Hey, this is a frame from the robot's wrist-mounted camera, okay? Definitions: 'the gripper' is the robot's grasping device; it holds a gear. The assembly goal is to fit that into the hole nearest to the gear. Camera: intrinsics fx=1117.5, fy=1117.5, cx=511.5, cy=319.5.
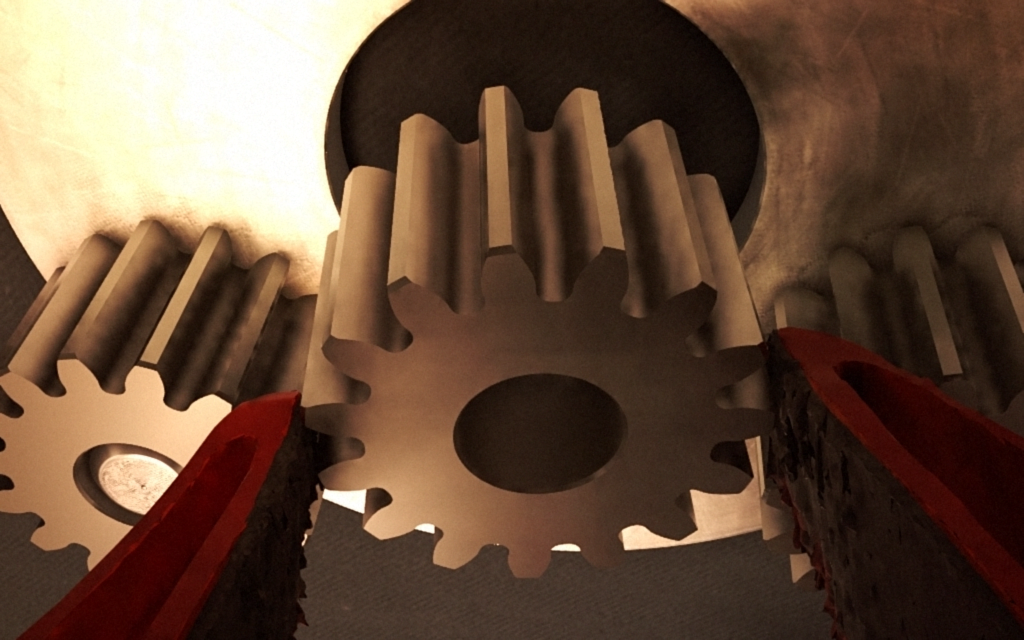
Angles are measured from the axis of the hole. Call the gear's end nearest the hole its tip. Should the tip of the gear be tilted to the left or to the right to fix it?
The tip should be tilted to the right.
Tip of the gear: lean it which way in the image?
Right
